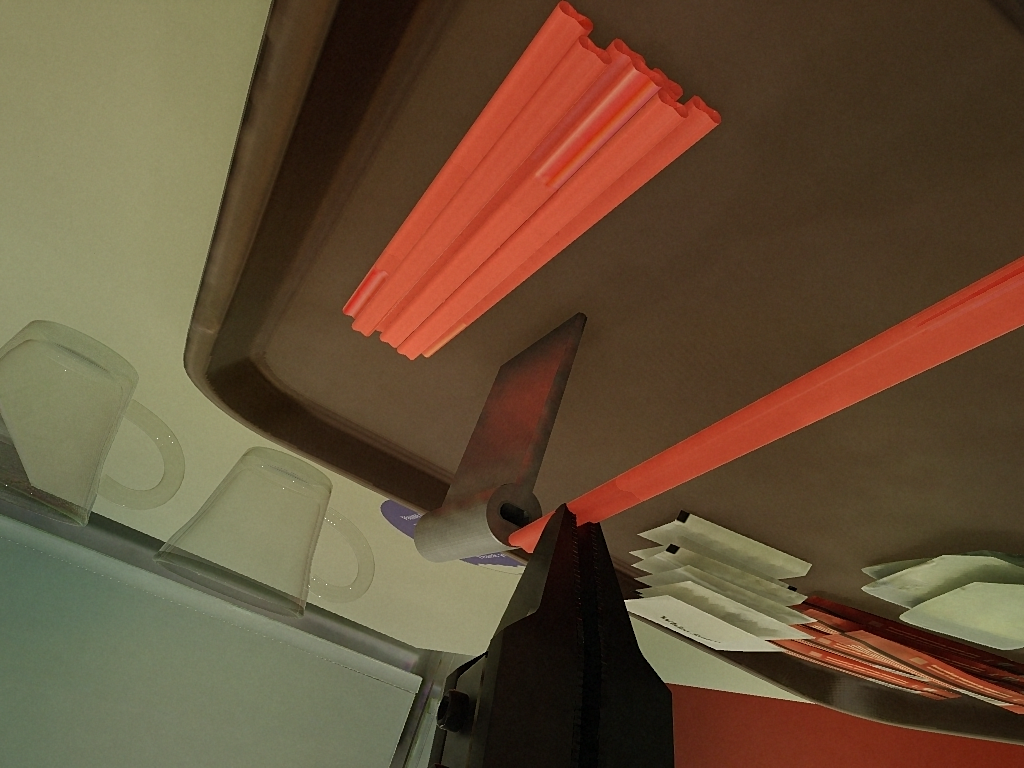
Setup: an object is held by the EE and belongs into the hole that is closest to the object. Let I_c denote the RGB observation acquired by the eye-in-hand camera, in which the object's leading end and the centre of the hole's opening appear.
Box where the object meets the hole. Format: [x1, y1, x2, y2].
[440, 480, 570, 610]
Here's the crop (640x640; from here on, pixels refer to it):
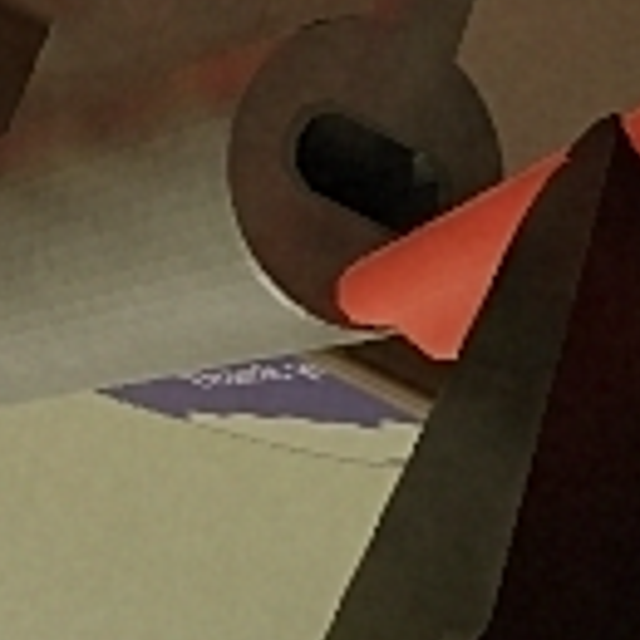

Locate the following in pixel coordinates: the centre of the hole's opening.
(368, 172)

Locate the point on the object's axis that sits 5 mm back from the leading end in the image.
(452, 286)

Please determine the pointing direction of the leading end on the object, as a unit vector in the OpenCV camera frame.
[-0.42, 0.40, 0.82]

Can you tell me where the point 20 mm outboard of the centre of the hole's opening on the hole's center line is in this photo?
(597, 110)

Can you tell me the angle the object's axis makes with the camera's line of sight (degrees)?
29

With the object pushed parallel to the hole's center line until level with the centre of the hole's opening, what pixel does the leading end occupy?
(381, 315)

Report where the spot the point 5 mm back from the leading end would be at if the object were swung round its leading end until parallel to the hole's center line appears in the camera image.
(457, 300)

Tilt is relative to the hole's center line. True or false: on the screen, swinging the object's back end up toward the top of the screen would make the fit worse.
True

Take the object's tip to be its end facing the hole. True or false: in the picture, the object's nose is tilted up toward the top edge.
False

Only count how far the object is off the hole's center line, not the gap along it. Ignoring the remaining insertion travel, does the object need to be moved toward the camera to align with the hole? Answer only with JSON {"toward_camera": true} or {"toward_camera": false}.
{"toward_camera": false}

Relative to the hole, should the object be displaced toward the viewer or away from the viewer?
Away from the viewer
